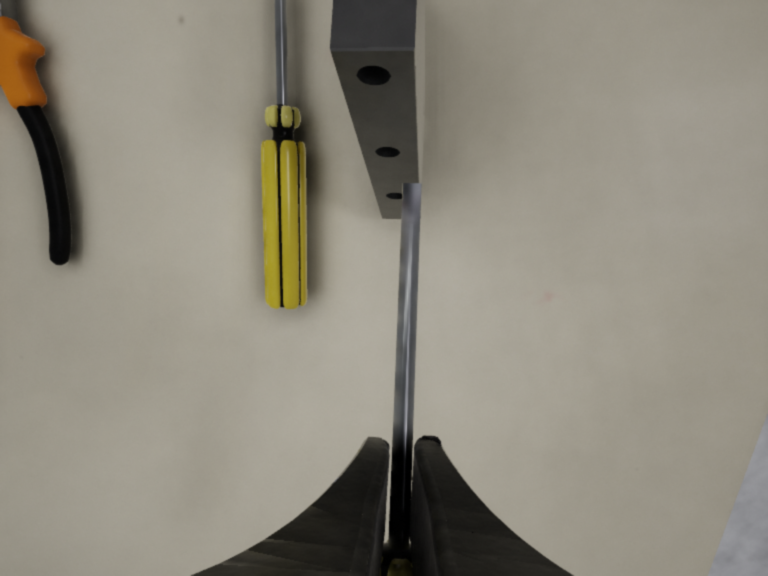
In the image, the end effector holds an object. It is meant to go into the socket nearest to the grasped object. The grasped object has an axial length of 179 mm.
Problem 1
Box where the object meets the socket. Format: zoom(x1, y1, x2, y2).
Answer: zoom(310, 70, 500, 260)
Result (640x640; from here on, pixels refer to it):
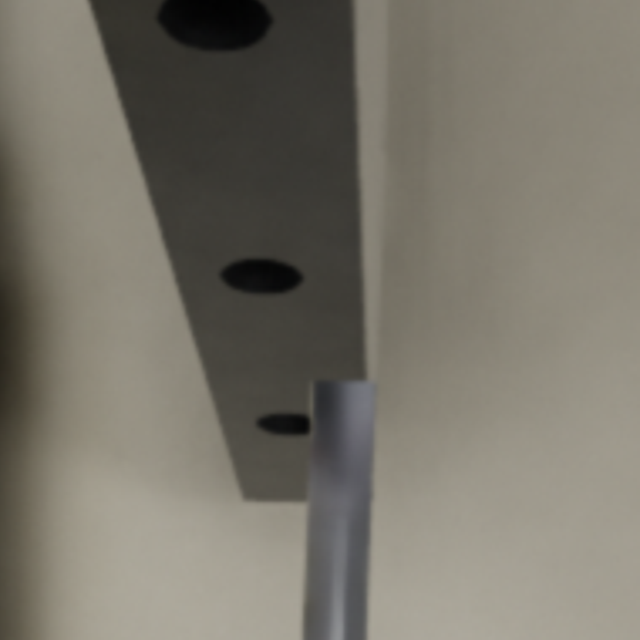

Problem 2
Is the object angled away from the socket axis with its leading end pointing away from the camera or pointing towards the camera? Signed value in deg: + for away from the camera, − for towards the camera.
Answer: 1
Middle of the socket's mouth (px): [261, 277]
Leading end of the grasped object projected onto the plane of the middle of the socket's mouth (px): [348, 278]
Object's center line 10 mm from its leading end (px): [339, 505]
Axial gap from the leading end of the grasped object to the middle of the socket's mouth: 8.8 mm
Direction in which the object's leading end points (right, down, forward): [0.04, -0.99, 0.16]

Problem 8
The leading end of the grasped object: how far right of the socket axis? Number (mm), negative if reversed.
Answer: 6.9

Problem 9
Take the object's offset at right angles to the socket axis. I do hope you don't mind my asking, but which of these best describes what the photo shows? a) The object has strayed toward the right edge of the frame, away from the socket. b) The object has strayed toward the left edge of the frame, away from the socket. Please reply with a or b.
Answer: a
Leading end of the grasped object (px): [343, 383]
